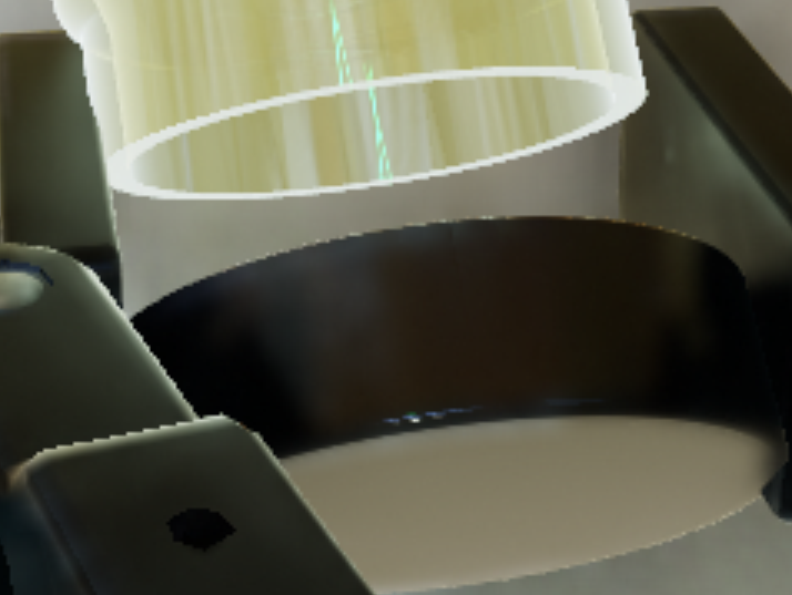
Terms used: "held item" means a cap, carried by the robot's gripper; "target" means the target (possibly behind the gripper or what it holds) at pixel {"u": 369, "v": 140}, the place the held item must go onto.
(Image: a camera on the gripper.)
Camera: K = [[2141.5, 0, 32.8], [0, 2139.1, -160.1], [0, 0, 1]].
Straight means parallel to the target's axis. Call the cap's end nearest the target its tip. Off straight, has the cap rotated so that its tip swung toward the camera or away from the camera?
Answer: Away from the camera

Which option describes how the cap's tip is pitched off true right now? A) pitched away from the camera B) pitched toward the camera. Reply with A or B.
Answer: A

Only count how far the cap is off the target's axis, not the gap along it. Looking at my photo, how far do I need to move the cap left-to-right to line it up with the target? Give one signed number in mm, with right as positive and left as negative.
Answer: -1 mm

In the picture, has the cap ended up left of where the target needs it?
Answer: No
